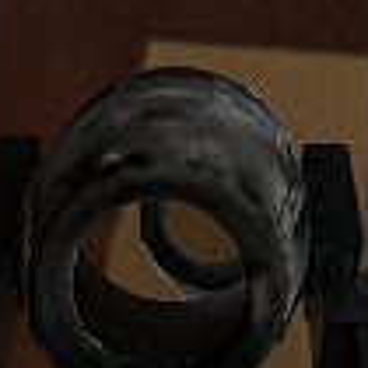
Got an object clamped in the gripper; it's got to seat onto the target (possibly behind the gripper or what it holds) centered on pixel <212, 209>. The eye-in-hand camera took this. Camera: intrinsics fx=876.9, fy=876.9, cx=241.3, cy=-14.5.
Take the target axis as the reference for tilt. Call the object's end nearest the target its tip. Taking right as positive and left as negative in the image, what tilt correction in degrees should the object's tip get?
9°
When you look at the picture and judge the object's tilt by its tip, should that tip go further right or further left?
The tip should go further right.
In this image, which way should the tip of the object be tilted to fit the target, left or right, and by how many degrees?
Right, 9 degrees
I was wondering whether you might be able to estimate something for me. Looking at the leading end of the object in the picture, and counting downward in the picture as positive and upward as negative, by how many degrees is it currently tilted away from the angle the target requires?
-19°
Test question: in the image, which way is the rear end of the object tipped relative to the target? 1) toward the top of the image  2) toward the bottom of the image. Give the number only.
2
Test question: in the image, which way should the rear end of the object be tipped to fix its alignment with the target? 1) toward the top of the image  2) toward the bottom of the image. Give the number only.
1
